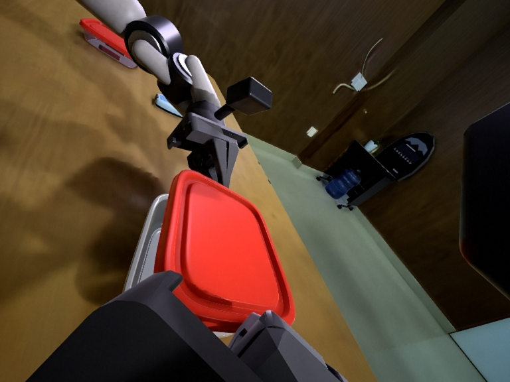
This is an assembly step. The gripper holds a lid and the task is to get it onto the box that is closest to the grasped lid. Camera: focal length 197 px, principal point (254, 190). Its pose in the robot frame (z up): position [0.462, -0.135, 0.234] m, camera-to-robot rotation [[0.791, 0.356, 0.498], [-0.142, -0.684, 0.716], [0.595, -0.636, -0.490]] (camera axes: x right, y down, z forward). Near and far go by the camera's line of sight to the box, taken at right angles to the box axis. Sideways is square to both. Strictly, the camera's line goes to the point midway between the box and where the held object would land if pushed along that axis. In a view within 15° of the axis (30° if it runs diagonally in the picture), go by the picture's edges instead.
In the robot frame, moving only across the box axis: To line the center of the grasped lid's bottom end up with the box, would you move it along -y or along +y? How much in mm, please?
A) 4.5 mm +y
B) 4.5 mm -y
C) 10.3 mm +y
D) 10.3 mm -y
C
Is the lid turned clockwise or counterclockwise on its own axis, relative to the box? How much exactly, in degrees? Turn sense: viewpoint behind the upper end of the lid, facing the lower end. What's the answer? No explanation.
clockwise, 1°
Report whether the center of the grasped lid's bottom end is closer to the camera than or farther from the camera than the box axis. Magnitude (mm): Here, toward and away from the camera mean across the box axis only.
closer, 5.2 mm
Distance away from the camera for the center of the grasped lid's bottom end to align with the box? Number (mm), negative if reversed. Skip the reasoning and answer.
5.2
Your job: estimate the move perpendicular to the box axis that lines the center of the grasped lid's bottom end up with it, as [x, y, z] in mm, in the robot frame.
[-5.0, 10.3, 0.0]
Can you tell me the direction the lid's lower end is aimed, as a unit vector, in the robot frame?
[-0.11, -0.15, -0.98]
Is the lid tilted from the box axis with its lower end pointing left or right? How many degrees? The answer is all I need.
0°
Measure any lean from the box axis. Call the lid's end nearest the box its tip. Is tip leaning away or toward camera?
toward
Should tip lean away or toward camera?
away
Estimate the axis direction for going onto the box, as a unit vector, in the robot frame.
[0.00, 0.00, -1.00]
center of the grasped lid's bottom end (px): (227, 238)
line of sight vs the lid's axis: 56°
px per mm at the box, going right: 0.9
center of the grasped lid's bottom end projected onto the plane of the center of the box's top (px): (201, 262)
